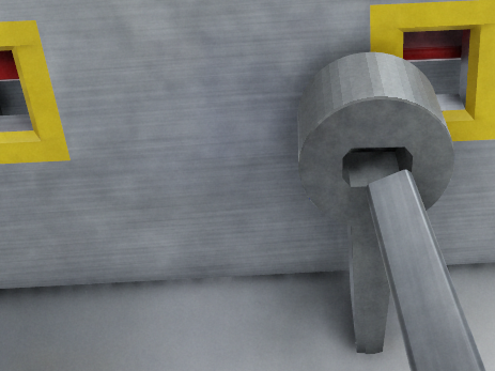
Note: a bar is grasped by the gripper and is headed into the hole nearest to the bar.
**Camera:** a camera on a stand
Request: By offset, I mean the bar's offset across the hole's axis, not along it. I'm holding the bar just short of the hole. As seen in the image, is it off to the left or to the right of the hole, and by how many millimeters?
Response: To the right, 1.8 mm

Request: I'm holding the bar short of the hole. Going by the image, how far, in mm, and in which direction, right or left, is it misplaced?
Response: 1.8 mm, right

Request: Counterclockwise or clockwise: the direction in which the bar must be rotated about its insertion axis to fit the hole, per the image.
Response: clockwise

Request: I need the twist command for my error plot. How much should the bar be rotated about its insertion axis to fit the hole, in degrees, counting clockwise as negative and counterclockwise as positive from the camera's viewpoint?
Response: -22°

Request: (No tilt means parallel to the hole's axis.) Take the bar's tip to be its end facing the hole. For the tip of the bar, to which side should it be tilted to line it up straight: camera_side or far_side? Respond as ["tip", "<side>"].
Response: ["tip", "camera_side"]

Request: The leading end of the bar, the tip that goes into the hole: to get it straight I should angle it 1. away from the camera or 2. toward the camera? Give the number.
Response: 2

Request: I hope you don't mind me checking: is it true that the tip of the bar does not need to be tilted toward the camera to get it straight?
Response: No

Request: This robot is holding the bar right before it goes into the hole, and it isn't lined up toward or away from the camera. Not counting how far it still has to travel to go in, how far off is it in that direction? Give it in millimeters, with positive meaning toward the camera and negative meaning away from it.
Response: -0.9 mm

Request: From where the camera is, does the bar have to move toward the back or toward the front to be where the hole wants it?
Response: front

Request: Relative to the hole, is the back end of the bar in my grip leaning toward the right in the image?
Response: Yes

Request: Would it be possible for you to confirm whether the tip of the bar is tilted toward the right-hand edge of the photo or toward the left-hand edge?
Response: It is tilted toward the left-hand edge.
